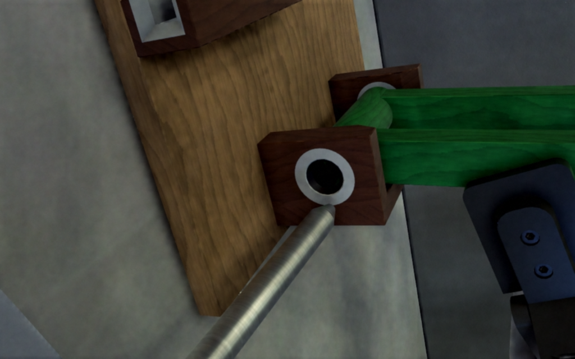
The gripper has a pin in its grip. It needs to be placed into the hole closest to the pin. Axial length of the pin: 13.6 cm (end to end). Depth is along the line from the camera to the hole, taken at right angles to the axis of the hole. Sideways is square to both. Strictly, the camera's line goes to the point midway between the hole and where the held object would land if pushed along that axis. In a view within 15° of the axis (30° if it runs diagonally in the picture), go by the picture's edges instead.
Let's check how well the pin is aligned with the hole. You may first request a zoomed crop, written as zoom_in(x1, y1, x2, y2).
zoom_in(260, 120, 410, 270)
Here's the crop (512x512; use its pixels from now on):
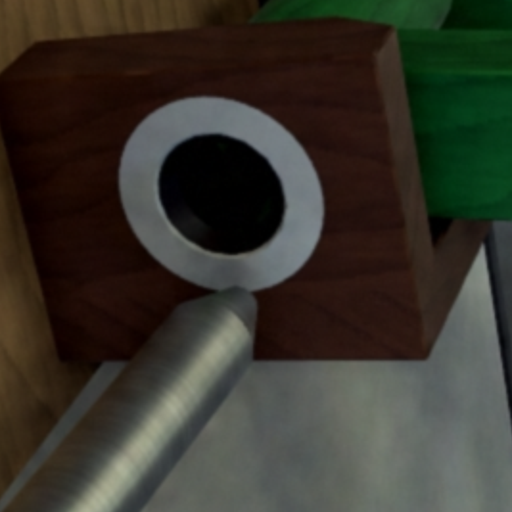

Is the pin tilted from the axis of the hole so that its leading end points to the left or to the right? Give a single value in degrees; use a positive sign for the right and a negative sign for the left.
2.7

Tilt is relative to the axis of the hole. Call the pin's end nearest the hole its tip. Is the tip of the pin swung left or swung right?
It's swung right.

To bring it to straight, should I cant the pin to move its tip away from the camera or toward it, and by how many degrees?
Tip away from the camera, 3.3°

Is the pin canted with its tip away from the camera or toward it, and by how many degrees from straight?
Tip toward the camera, 3.3°

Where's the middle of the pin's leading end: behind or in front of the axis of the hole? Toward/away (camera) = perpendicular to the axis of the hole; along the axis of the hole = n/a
behind

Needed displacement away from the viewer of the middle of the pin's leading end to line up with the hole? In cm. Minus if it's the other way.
-0.66

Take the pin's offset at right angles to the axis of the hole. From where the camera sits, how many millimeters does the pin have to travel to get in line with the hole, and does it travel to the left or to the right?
7.7 mm, to the left

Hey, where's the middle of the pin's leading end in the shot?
[241, 301]

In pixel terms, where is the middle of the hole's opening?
[220, 195]

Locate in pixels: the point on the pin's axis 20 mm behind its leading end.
[155, 408]

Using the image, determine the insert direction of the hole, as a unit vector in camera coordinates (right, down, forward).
[0.38, -0.43, 0.82]

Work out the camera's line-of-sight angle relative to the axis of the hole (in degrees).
32.6

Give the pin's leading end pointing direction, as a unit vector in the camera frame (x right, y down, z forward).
[0.45, -0.44, 0.78]

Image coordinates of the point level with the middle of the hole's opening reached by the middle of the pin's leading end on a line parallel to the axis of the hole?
[251, 286]

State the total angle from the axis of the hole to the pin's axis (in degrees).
4.3
